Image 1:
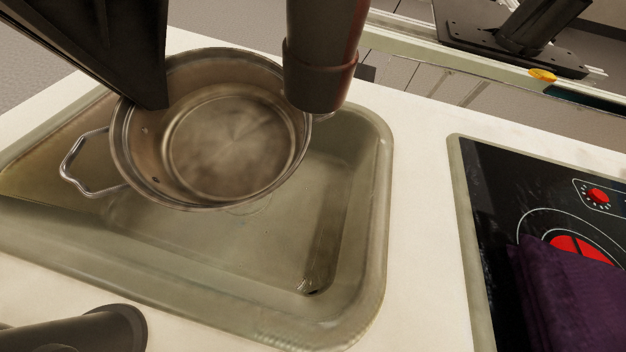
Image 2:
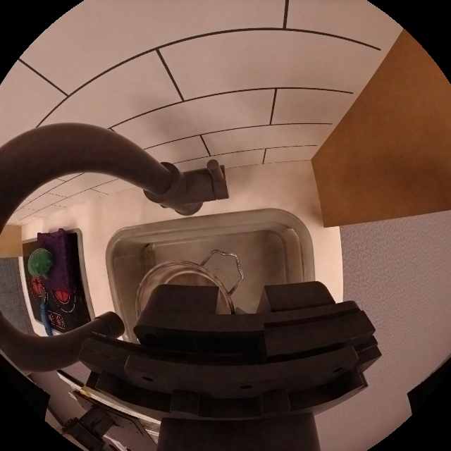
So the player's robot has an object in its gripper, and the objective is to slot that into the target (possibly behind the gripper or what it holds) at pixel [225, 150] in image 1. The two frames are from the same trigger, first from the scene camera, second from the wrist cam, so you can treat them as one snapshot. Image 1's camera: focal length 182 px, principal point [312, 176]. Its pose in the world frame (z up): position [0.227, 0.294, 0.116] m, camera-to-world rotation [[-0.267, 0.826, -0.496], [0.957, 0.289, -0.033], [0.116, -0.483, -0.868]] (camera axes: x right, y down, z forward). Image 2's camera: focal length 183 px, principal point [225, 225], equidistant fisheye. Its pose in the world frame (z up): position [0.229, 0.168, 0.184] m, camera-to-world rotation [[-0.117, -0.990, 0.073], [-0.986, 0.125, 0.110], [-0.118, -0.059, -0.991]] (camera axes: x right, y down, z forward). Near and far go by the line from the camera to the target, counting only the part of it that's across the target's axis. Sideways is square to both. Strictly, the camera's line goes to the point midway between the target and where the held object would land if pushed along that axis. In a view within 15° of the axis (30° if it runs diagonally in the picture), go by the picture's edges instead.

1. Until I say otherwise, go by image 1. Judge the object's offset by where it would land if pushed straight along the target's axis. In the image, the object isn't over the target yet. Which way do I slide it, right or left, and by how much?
Left, 7.6 mm
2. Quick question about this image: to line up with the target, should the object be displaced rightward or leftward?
It should be displaced leftward.
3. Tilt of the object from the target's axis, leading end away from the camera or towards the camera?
away
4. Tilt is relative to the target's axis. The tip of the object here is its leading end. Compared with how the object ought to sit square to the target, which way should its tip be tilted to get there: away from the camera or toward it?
Toward it
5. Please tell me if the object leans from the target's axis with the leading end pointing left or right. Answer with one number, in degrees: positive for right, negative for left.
+3.9
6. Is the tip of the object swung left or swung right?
It's swung right.
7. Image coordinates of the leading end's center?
[234, 142]
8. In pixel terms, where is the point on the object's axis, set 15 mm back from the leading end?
[227, 130]
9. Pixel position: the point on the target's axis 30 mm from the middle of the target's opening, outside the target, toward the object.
[209, 118]
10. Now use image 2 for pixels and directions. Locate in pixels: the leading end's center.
[191, 309]
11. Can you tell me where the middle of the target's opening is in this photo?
[199, 303]
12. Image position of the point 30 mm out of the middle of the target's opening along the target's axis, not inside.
[191, 315]
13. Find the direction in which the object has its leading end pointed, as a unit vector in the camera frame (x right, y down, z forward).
[0.20, 0.21, 0.96]
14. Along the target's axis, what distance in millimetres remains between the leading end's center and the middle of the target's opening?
7.1 mm
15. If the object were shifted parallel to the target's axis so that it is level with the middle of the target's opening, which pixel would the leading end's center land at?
[193, 307]
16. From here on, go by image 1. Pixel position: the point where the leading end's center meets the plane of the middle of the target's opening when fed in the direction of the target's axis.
[237, 149]
